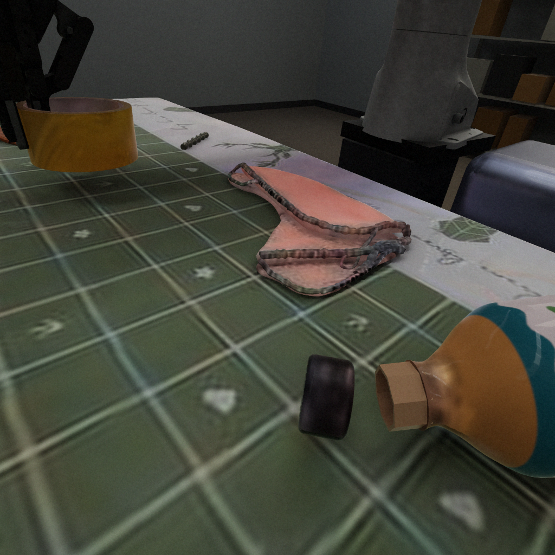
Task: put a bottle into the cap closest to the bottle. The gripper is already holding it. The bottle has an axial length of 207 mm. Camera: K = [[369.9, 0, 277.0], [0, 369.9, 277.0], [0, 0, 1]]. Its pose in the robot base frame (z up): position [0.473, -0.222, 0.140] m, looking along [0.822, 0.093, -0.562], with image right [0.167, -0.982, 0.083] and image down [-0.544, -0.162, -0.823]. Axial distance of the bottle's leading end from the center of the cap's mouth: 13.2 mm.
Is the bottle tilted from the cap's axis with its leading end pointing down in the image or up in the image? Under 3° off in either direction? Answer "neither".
Down

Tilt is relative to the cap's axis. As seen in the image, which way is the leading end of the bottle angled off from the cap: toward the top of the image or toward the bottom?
bottom

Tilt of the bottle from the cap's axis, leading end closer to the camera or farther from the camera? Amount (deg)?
Closer, 2°

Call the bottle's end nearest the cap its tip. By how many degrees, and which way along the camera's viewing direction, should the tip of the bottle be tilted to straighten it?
2° away from the camera

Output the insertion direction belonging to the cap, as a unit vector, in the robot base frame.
[0.00, 1.00, -0.01]

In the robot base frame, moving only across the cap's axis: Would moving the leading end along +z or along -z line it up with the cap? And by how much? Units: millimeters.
-z, 2.6 mm

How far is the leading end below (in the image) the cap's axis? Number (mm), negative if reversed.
-3.1

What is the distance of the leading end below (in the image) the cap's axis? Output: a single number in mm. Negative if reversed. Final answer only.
-3.1

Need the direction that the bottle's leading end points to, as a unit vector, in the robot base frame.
[-0.23, 0.96, -0.16]

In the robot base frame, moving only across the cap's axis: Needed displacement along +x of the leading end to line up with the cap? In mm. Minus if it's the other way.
-1.9

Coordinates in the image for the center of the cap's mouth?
(347, 399)

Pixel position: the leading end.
(383, 397)

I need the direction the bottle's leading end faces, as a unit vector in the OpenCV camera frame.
[-0.99, 0.10, 0.00]

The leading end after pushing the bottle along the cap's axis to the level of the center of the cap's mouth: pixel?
(349, 391)

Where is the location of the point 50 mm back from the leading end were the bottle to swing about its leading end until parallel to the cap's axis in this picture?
(521, 423)

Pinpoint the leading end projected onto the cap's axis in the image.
(382, 406)
